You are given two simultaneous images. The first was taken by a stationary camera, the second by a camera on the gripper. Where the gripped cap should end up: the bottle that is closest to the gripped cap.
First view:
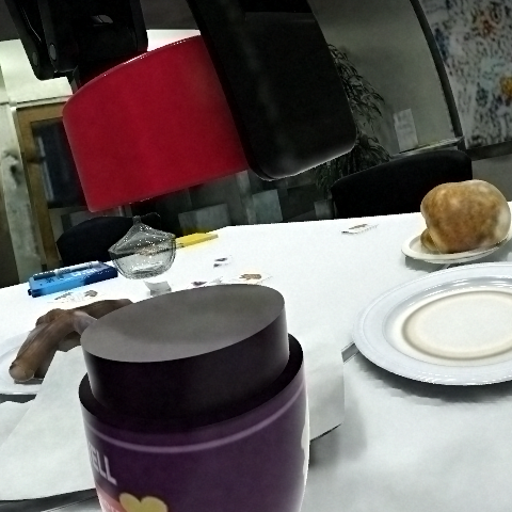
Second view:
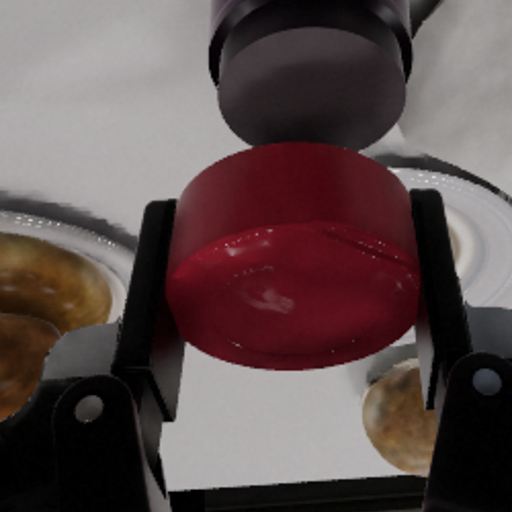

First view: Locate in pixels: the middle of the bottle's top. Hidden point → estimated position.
(181, 315)
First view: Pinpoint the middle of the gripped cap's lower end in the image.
(209, 177)
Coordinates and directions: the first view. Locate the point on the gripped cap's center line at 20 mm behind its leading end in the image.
(178, 81)
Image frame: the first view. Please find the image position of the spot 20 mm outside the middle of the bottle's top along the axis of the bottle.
(162, 219)
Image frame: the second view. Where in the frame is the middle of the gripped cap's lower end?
(296, 224)
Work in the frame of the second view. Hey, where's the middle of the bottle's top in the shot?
(312, 100)
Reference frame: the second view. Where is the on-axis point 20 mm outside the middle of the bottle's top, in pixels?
(315, 170)
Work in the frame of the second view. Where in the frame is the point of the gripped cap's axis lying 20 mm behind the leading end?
(296, 308)
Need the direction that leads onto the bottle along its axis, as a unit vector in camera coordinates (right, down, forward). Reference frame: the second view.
[-0.07, -0.73, 0.68]
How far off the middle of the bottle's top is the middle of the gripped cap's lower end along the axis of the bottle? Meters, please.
0.0260 m
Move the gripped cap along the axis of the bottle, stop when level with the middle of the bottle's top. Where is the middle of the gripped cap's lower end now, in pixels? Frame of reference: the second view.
(295, 131)
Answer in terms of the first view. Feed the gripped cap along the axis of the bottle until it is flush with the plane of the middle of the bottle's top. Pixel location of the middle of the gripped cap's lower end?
(233, 303)
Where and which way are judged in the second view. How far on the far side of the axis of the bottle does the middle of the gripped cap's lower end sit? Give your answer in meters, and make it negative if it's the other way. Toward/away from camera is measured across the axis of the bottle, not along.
0.0103
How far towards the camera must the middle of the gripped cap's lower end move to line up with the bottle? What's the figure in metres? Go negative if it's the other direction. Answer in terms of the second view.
0.0103
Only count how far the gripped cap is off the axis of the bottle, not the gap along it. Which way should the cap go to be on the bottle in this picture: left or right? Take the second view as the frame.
right
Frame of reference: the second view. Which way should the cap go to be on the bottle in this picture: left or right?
right
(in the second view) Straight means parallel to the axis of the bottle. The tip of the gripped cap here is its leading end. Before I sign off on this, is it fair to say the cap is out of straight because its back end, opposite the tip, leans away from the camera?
No
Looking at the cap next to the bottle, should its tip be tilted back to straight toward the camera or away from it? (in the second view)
Its tip should be tilted back toward the camera.
